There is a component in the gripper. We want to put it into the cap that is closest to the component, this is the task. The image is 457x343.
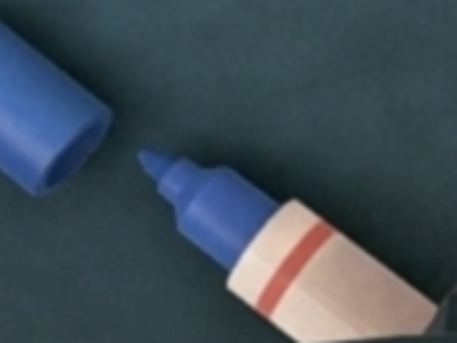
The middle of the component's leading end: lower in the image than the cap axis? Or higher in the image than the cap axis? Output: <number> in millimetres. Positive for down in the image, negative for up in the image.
-7.3
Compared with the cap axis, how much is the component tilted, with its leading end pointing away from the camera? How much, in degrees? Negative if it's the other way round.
7
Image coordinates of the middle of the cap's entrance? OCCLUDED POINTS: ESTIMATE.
x=75, y=154
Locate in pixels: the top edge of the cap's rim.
x=102, y=122
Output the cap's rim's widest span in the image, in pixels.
85
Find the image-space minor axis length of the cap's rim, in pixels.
18
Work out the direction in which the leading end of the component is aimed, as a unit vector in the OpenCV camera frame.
[-0.80, -0.59, 0.13]
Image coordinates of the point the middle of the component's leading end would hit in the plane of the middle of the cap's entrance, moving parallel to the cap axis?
x=102, y=119
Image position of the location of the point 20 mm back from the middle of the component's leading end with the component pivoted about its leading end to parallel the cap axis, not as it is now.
x=234, y=226
